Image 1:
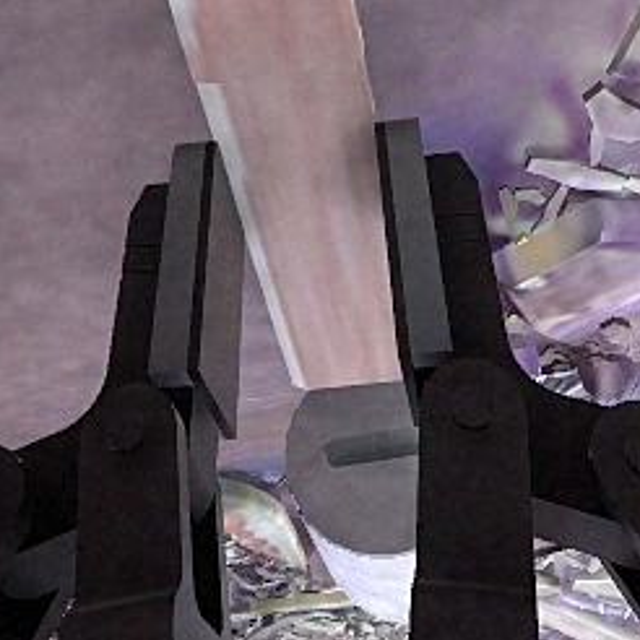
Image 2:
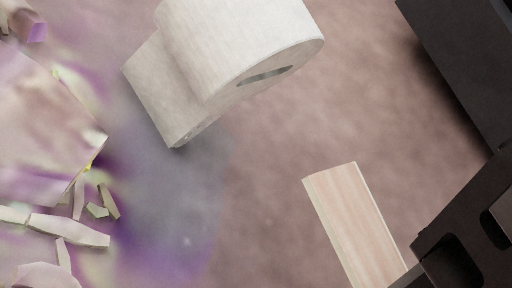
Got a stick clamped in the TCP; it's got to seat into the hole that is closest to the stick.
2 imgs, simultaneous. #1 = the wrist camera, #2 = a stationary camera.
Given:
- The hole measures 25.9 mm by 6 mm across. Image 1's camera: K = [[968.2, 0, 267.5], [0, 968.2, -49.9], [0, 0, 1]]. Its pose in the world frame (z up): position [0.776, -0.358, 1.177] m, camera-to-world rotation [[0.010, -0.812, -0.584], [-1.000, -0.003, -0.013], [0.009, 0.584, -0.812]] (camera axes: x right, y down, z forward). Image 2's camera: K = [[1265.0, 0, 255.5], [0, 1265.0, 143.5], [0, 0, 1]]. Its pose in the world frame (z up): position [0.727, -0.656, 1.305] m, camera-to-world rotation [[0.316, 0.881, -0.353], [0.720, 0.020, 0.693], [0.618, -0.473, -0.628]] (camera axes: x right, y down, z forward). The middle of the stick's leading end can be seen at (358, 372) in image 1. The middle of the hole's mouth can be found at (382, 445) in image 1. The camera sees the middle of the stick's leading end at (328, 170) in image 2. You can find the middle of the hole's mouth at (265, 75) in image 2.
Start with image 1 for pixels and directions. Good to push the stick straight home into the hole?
Not yet. Tilt the stick's back end 4° left and 3° towards the camera, pivoting on its leading end. Roll it 2° counterclockwise, as seen from its back end. Move the stick 0.8 mm left and 4.5 mm away from the camera. Then guide it straight in.
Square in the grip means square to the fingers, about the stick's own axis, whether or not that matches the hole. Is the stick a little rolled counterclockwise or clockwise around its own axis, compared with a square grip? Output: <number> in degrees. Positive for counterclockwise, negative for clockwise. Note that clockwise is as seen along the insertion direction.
1
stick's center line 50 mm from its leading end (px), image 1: (310, 183)
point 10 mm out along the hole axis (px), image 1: (373, 421)
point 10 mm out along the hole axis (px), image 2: (281, 103)
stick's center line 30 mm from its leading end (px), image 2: (372, 261)
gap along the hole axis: 35.6 mm
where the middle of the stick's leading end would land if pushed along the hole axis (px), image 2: (270, 69)
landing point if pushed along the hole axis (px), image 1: (393, 464)
